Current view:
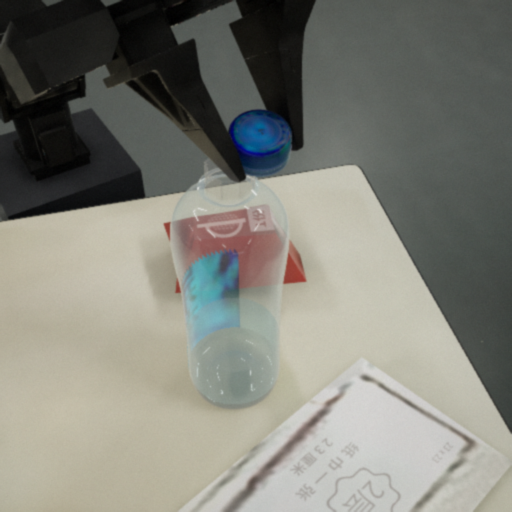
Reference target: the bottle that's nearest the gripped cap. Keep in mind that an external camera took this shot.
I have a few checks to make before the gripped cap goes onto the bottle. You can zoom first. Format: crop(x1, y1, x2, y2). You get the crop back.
crop(180, 50, 380, 250)
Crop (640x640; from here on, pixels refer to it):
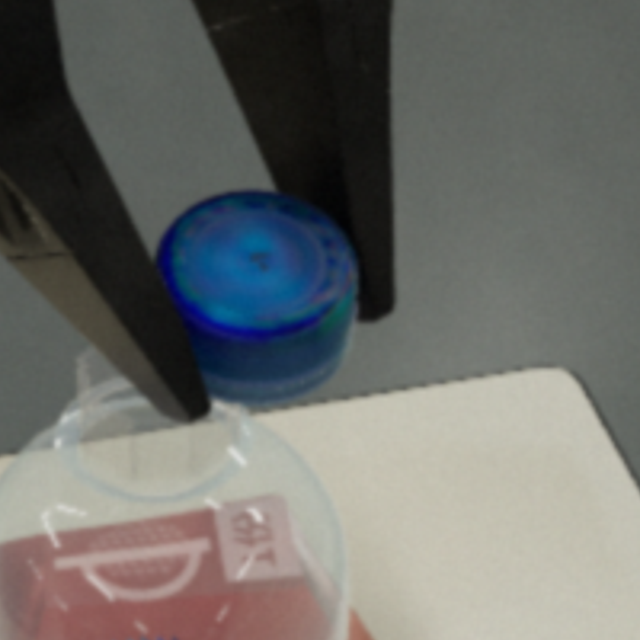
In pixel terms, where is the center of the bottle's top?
(157,372)
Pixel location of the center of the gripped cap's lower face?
(252,327)
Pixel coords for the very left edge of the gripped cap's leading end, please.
(151,326)
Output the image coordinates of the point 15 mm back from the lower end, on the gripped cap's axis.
(256,264)
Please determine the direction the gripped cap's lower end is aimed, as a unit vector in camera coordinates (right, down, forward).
[-0.04, 0.51, 0.86]
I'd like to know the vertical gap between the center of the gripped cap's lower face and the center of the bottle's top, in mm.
6.0 mm
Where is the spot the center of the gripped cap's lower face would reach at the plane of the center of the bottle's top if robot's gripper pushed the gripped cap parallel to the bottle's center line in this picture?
(251,358)
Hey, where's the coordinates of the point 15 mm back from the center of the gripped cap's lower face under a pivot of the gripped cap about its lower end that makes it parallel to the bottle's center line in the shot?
(253,248)
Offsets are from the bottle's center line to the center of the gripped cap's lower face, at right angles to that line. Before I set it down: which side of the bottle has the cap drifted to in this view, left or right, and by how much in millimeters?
Right, 15.4 millimeters
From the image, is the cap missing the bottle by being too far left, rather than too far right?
No
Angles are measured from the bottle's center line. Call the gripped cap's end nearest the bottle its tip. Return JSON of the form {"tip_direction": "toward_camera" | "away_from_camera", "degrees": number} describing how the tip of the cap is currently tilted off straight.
{"tip_direction": "away_from_camera", "degrees": 14}
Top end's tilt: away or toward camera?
toward
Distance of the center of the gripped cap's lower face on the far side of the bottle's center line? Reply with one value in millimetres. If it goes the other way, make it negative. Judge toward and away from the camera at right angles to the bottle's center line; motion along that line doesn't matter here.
3.7
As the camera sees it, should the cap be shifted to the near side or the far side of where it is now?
the near side
